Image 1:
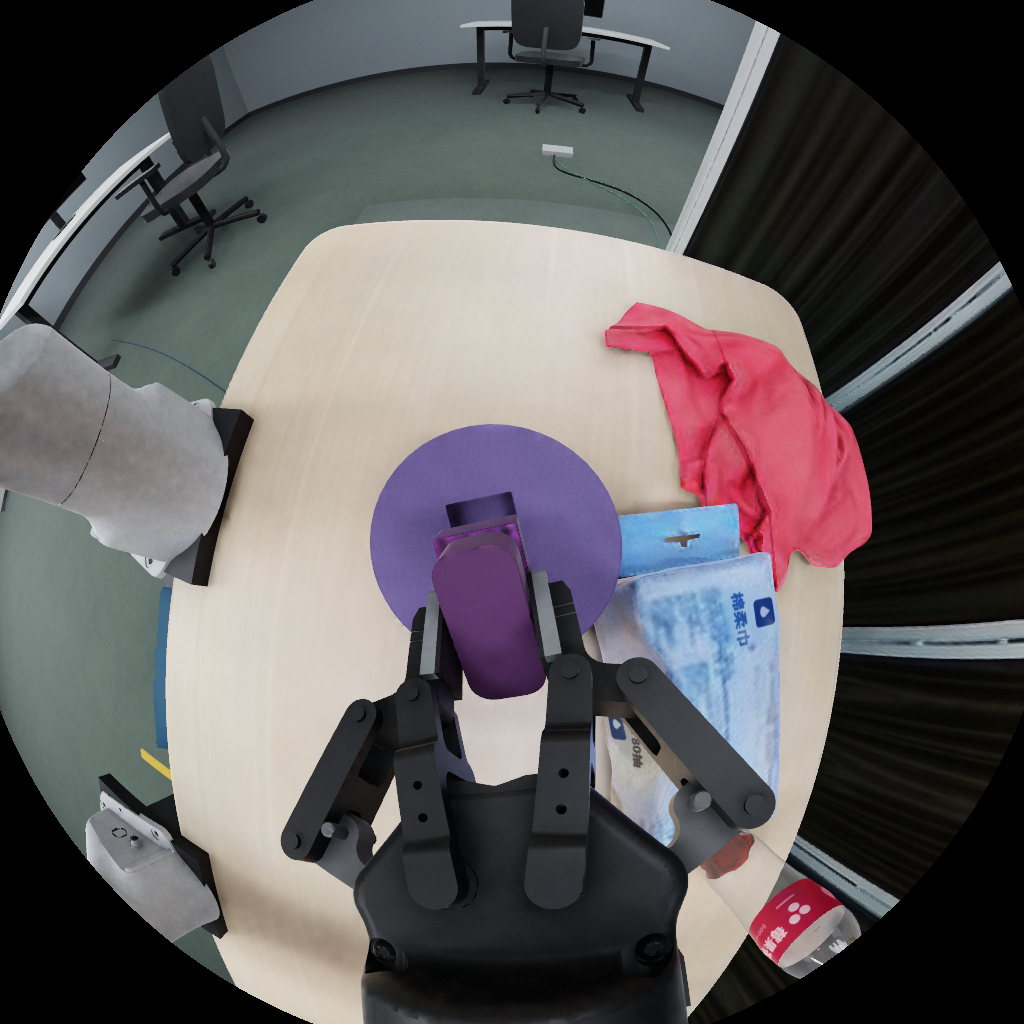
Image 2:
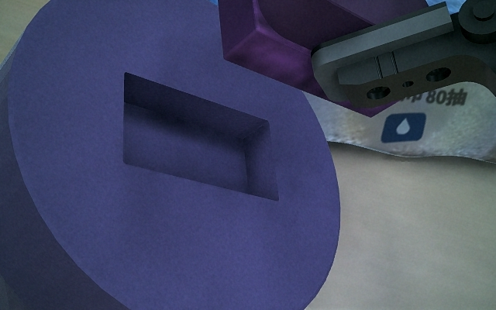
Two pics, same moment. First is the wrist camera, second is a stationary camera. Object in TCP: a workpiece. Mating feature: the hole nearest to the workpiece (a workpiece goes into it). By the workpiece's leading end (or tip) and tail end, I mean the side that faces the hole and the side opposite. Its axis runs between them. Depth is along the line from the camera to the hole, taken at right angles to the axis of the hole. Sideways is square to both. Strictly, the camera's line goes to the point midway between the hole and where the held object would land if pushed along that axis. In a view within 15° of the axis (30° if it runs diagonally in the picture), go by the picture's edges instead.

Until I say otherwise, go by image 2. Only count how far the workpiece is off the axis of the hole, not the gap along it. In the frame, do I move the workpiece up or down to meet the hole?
down
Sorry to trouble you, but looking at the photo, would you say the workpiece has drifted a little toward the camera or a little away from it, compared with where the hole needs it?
away
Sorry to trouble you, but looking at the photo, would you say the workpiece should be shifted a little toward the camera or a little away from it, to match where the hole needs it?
toward
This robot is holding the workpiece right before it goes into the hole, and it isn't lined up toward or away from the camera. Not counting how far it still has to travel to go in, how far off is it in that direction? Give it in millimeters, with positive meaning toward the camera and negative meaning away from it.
-4.4 mm
